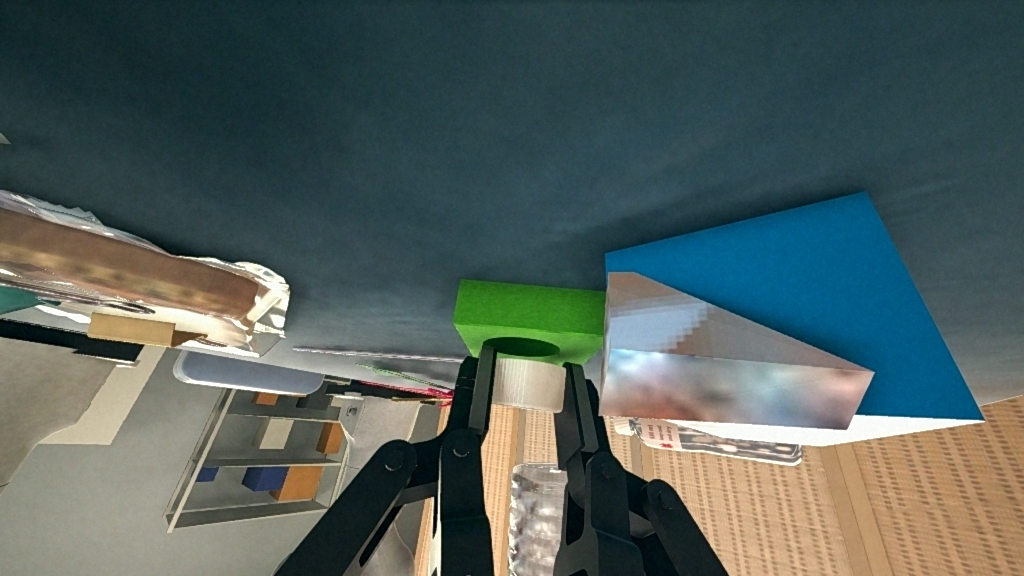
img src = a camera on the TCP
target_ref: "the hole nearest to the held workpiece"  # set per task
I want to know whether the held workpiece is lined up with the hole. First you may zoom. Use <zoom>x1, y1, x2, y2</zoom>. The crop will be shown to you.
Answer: <zoom>440, 300, 600, 460</zoom>
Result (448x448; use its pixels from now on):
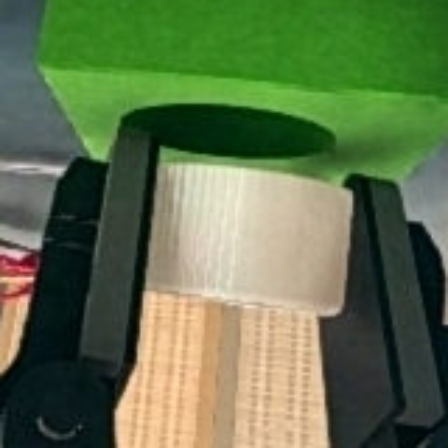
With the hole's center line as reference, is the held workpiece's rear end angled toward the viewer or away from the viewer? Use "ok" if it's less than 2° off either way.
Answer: Away
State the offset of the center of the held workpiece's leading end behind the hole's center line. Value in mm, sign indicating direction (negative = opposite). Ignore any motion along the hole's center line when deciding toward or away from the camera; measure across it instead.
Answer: +3.1
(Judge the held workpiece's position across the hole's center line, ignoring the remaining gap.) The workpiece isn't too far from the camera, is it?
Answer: Yes, it is.
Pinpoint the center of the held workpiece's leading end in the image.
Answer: (247, 181)
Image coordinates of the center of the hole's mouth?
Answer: (227, 134)
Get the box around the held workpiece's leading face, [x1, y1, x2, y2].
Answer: [144, 162, 352, 198]
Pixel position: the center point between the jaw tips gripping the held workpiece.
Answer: (242, 219)
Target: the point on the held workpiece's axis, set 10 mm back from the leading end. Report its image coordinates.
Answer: (240, 248)
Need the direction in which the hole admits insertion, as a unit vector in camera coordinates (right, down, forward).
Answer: [0.09, -0.90, 0.42]
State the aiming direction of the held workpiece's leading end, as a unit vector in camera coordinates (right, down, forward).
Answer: [0.12, -0.93, 0.36]
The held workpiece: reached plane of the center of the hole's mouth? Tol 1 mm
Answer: No
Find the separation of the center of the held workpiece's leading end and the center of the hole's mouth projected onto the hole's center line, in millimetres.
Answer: 6.5
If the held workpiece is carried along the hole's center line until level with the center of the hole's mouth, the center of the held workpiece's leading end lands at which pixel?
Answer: (250, 140)
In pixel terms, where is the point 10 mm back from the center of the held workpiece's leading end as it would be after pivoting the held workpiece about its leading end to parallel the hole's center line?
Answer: (242, 248)
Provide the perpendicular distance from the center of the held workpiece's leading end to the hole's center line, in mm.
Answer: 4.8
